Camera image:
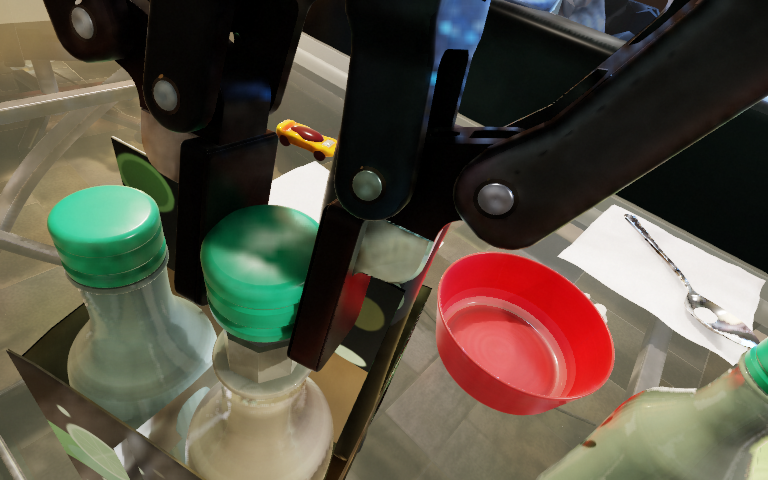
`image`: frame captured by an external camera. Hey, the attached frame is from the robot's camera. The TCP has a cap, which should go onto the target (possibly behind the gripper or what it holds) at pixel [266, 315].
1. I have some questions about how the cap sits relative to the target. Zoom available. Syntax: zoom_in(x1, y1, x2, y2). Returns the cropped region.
zoom_in(160, 210, 350, 400)
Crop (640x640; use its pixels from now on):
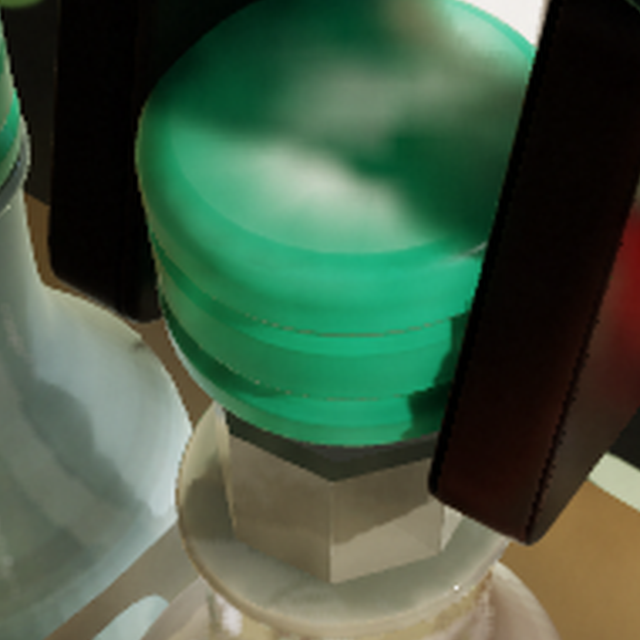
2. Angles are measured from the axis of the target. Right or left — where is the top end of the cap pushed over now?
It is pushed over to the left.
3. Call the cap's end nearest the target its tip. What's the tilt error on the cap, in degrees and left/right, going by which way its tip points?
2° right
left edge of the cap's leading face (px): (165, 285)
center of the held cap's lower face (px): (368, 281)
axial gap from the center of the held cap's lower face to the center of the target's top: 8.5 mm
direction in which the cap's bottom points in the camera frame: [-0.17, 0.69, 0.70]
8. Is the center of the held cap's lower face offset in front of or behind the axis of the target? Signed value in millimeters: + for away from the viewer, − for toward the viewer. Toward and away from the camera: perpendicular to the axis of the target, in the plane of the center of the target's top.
-0.2
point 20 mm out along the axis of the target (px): (366, 157)
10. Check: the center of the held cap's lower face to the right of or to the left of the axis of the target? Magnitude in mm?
right, 0.4 mm
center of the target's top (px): (360, 356)
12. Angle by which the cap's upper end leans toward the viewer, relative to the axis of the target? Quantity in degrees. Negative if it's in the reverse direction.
3
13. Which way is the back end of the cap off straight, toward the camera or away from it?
Toward the camera, by 3°.
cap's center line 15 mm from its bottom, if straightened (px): (375, 119)
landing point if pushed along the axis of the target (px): (366, 358)
